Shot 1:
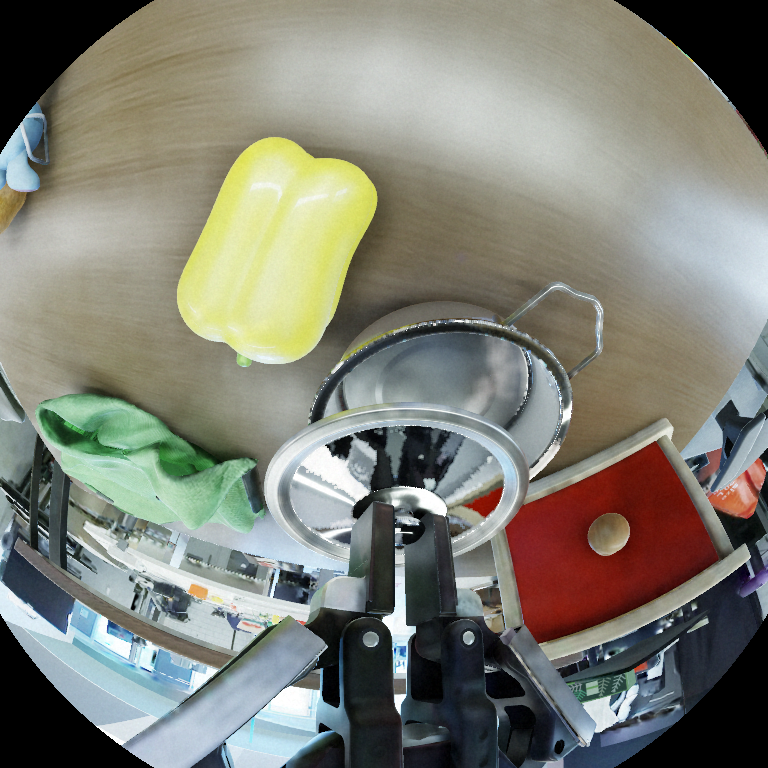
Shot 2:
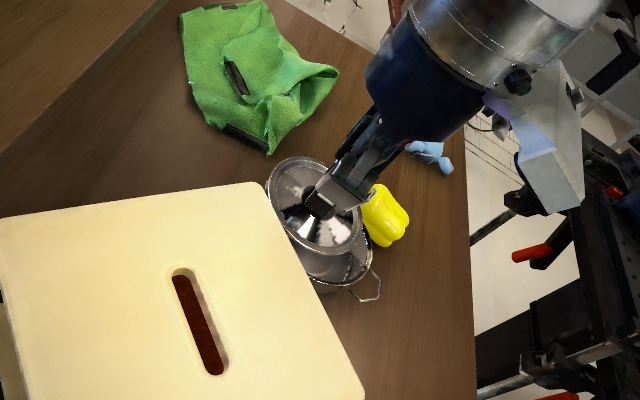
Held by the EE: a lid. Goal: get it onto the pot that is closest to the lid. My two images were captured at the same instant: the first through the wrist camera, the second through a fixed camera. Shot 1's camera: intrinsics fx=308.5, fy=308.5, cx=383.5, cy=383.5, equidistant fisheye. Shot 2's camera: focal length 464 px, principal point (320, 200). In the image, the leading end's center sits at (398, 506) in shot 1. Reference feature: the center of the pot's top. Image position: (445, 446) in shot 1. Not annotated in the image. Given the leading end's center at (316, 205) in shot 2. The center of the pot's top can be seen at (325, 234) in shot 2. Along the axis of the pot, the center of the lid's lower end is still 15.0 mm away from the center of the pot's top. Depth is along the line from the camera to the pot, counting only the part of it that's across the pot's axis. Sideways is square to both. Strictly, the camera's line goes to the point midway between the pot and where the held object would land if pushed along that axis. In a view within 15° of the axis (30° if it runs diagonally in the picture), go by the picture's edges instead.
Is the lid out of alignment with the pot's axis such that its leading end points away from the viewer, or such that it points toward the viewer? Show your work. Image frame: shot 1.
If it were straight, the lid would be seen about 60° from end-on
It's seen about 55° from end-on
Its back end leans 60 - 55 = 5° toward the viewer, so its leading end points away from the viewer
Final answer: Away
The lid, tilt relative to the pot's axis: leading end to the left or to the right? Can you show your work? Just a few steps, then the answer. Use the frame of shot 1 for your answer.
Leading end at (398, 506)
10 mm back along its center line: (399, 529)
If it were straight, that would be at (398, 530)
The difference has a component of 1.6 px to the right
At about 2.84 px/mm, that's 1.6 / 2.84 = 0.6 mm
Its back end leans asin(0.6 / 10) = 3° that way, so its leading end points to the left
Final answer: Left
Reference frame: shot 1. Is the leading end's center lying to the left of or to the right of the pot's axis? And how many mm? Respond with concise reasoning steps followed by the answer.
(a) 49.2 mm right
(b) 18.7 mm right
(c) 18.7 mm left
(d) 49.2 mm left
Leading end at (398, 506), pot at (445, 446)
Gap along the axis ≈ 15.0 mm
Pushed straight on, it lands at (398, 474)
Its miss has a component of 49.1 px to the left
Scale that way ≈ 2.62 px/mm
Offset = 49.1 / 2.62 = 18.7 mm
Final answer: c
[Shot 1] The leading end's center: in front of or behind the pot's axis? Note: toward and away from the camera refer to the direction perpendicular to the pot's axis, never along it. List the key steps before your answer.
Shot 1: leading end at (398, 506), pot at (445, 446)
Shot 2: leading end at (316, 205), pot at (325, 234)
Let g be the gap along the axis, d the offset away from shot 1's camera, and s the offset to the right in shot 1
s ≈ -18.8 mm
In shot 1 it looks 20.0 mm out along the axis: 0.76 g + 0.64 d + 0.07 s = 20.0
In shot 2 it looks 13.2 mm out along the axis: 0.68 g - 0.48 d - 0.55 s = 13.2
Solving: g = 15.1 mm, d = 15.4 mm
Final answer: Behind
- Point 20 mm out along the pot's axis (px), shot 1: (452, 492)
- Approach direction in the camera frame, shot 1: [0.03, -0.61, 0.80]
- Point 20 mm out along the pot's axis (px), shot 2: (336, 223)
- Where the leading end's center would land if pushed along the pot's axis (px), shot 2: (308, 214)
